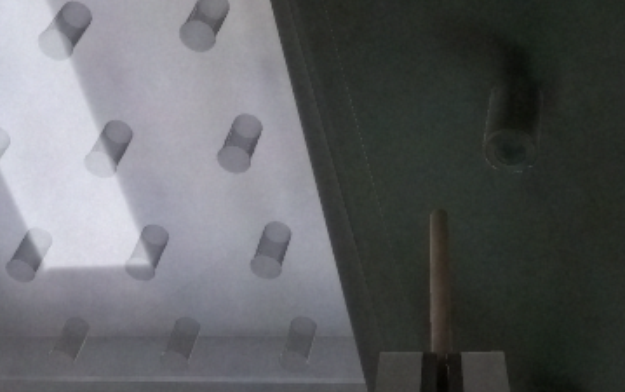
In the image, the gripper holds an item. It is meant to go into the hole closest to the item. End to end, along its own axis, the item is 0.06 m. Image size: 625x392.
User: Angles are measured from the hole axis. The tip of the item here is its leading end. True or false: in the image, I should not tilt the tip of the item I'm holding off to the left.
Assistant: True
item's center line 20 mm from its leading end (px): [440, 318]
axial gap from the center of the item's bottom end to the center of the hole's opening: 10.5 mm
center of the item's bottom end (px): [439, 214]
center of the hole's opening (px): [510, 152]

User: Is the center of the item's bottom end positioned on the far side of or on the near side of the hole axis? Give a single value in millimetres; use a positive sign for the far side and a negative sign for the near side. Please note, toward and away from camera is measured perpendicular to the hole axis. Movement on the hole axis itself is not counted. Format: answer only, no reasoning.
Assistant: 4.6
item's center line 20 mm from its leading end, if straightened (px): [420, 317]
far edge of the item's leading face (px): [438, 221]
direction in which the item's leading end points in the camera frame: [0.04, -0.59, 0.81]

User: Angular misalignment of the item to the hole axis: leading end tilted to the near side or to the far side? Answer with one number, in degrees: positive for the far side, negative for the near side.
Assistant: 1
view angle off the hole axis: 38°
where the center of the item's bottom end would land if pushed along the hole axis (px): [447, 168]
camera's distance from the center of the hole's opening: 17.1 cm
